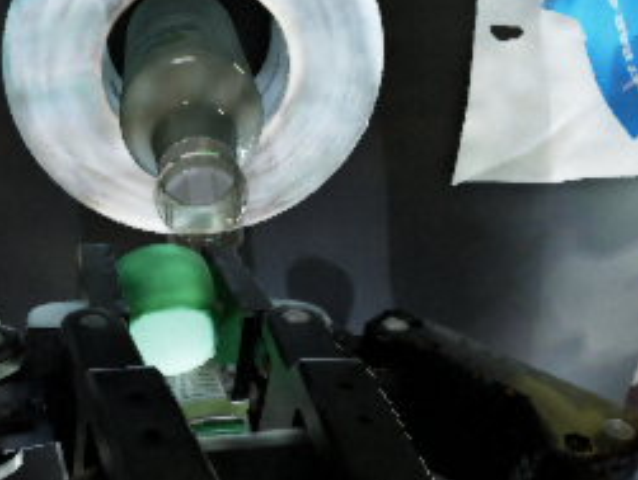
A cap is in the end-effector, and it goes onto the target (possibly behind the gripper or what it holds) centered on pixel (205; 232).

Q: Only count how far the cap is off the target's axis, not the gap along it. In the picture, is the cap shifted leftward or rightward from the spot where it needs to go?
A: It's shifted leftward.
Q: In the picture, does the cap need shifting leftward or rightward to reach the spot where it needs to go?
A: It needs shifting rightward.
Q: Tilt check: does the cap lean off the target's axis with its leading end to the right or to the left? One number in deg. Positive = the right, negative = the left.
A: -8
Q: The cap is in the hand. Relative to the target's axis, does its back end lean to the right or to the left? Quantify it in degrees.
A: 8° right
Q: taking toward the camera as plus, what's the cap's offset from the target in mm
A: -4 mm
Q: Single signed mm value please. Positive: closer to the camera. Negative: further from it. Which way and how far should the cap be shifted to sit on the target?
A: 4
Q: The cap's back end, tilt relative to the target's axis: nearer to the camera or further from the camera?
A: further
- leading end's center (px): [157, 283]
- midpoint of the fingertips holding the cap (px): [152, 282]
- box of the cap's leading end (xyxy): [103, 243, 209, 320]
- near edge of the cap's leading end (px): [154, 243]
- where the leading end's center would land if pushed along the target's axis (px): [157, 247]
